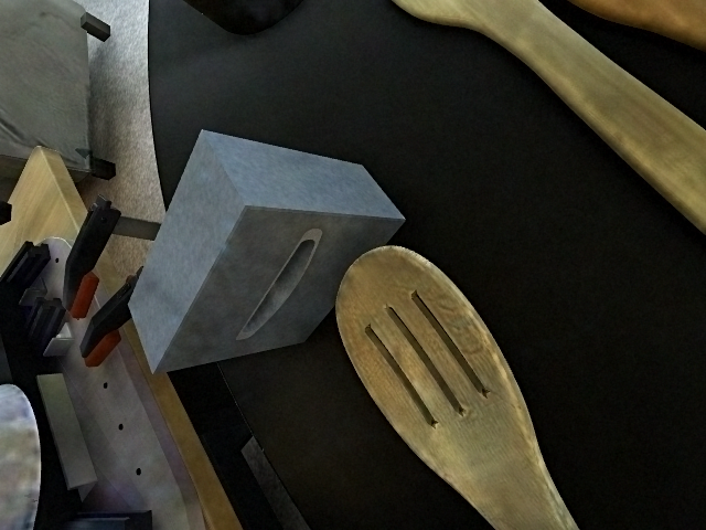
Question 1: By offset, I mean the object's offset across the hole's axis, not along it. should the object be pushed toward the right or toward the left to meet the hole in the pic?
toward the left
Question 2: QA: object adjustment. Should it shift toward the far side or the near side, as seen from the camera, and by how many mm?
Far side, 2 mm
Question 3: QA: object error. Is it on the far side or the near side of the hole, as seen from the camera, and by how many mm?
Near side, 2 mm
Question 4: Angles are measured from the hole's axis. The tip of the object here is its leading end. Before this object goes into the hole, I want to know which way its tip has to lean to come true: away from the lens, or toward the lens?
Away from the lens
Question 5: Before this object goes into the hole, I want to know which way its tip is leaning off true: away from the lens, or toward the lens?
Toward the lens
